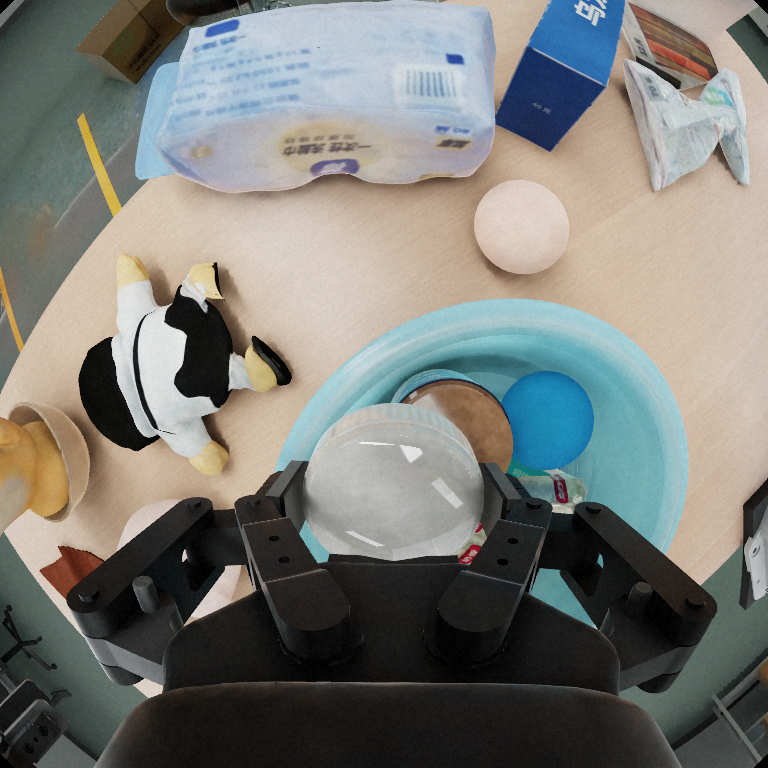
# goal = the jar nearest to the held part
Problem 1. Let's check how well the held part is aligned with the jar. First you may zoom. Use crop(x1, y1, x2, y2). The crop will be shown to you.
crop(220, 260, 590, 630)
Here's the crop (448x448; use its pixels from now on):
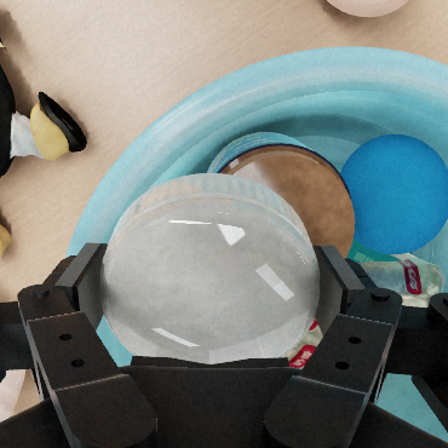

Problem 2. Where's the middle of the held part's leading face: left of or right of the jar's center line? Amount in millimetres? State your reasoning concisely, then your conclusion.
Leading end at (209, 266), jar at (281, 231)
Gap along the axis ≈ 28.5 mm
Pushed straight on, it lands at (210, 239)
Its miss has a component of 71.5 px left
Scale that way ≈ 2.48 px/mm
Offset = 71.5 / 2.48 = 28.8 mm
So: 28.8 mm left

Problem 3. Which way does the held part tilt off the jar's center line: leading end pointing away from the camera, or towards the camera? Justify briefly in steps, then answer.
If it were straight, the held part would be seen about 23° from end-on
It's seen about 34° from end-on
Its rear end leans 34 - 23 = 11° away from the camera, so its leading end points towards the camera
So: towards
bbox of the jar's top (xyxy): [205, 155, 355, 299]
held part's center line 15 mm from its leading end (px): (209, 292)
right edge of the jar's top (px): (355, 213)
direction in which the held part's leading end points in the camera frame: [0.02, -0.33, 0.94]
